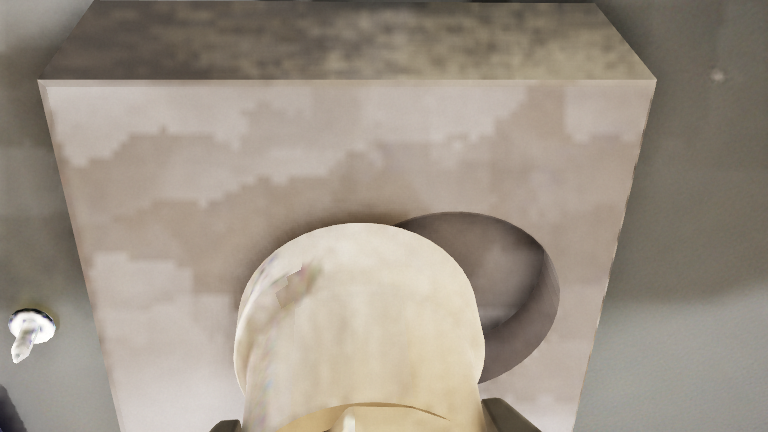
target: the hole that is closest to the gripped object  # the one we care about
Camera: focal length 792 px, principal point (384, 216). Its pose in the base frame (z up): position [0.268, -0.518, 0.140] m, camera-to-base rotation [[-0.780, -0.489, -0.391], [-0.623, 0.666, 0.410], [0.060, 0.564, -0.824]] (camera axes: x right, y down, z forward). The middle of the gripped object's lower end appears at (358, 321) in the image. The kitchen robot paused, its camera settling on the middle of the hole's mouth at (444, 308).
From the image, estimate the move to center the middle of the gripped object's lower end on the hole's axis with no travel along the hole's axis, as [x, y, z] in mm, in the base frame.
[-13.3, -8.2, 0.0]
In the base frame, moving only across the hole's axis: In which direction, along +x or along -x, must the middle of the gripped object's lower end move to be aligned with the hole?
-x
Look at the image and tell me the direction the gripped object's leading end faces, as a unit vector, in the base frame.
[-0.03, 0.03, -1.00]
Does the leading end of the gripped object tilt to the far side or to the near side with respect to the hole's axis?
Far side
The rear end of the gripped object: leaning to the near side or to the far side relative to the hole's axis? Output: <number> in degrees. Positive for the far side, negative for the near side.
-2
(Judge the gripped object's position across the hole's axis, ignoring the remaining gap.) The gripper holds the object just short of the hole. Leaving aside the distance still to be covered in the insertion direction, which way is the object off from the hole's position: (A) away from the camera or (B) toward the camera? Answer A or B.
B
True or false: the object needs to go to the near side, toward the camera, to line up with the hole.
False
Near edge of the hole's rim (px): (437, 212)
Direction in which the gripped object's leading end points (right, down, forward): [-0.06, -0.53, 0.85]
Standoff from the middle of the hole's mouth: 4.5 mm
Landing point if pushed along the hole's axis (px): (357, 304)
